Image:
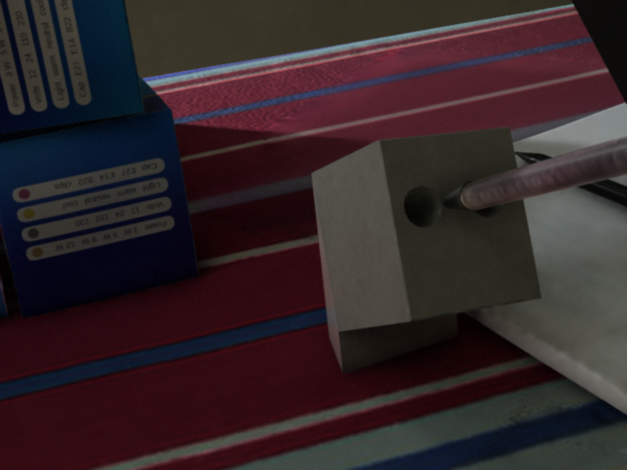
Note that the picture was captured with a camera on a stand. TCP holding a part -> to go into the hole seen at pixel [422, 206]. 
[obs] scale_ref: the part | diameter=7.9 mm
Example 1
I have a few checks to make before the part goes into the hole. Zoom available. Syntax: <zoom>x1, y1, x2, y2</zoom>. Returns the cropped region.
<zoom>350, 110, 520, 280</zoom>
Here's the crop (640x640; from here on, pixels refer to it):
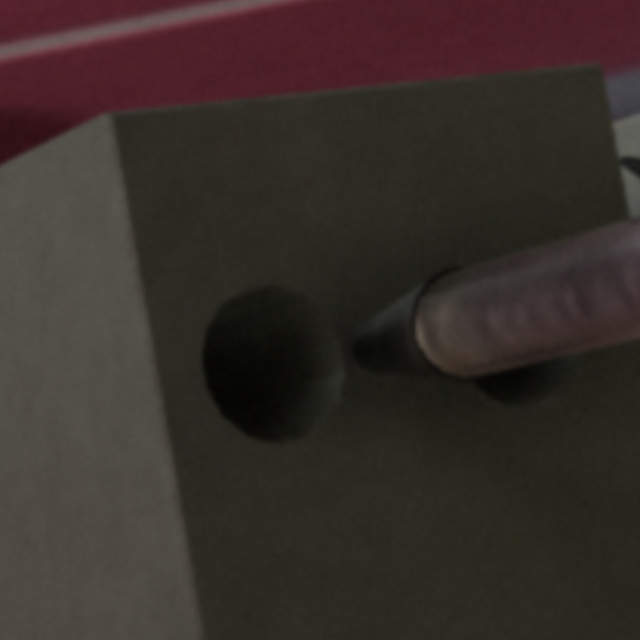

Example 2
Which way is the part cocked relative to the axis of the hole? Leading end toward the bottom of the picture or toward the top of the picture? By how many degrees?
up, 1°

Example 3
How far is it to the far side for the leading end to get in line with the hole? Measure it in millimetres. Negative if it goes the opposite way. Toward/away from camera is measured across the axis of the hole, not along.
-7.6

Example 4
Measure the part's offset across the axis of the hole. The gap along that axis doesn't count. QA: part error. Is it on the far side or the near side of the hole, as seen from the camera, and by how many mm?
Far side, 7.6 mm

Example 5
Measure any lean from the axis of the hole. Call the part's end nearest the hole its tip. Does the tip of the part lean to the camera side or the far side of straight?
It leans to the far side, by 9°.

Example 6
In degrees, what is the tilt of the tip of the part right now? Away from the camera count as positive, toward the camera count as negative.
+9°
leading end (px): (372, 348)
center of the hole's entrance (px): (273, 364)
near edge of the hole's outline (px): (206, 386)
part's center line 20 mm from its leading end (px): (482, 319)
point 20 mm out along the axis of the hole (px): (412, 316)
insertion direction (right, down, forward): [-0.38, 0.14, 0.91]
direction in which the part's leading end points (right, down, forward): [-0.26, 0.07, 0.96]
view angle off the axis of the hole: 30°
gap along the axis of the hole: 1.0 mm
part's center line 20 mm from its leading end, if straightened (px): (516, 301)
